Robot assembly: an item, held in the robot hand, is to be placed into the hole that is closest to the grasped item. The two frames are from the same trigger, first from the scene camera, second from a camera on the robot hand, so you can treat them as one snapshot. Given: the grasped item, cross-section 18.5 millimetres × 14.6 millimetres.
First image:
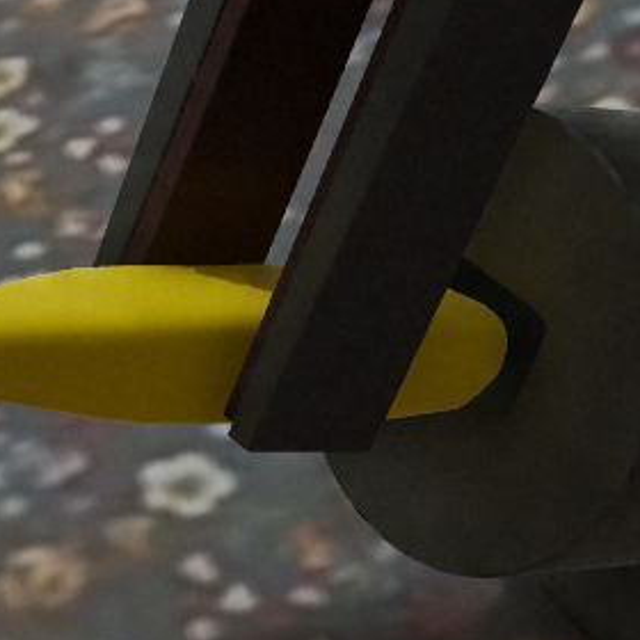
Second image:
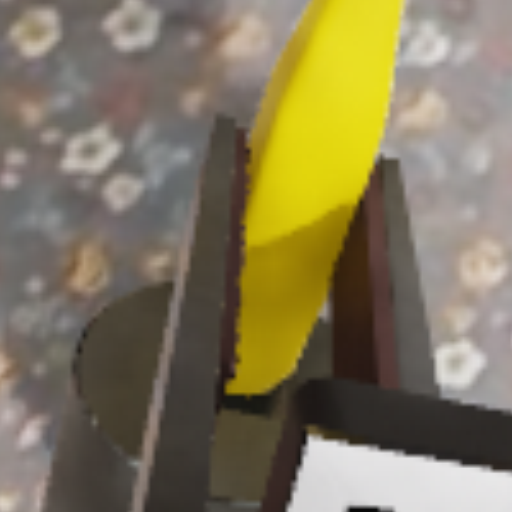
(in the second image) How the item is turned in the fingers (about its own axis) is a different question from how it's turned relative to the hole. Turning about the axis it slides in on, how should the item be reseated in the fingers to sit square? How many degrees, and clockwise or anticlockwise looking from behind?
8 degrees clockwise
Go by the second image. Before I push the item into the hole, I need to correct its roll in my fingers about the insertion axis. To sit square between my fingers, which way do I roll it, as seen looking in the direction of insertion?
Clockwise
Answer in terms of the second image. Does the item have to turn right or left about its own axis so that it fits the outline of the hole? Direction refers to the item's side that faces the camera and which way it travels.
left
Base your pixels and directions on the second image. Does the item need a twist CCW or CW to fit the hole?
It needs a 10° twist CW.
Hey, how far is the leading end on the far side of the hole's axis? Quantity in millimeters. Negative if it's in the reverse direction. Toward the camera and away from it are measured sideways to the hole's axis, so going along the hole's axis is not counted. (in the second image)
0.1
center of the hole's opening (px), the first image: [471, 337]
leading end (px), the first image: [466, 339]
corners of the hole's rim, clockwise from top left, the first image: [443, 241], [552, 322], [500, 435], [395, 352]
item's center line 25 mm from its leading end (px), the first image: [326, 341]
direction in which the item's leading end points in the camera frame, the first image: [0.66, 0.02, 0.75]
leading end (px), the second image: [237, 375]
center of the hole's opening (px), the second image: [236, 380]
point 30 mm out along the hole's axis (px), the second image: [278, 257]
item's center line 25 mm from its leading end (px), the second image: [271, 272]
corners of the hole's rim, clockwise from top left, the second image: [188, 341], [289, 363], [286, 422], [179, 399]
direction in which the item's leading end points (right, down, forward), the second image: [-0.32, 0.75, 0.58]
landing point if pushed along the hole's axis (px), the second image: [235, 380]
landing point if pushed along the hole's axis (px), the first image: [472, 339]
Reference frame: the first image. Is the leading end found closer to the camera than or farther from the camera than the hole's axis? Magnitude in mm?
0.1 mm closer
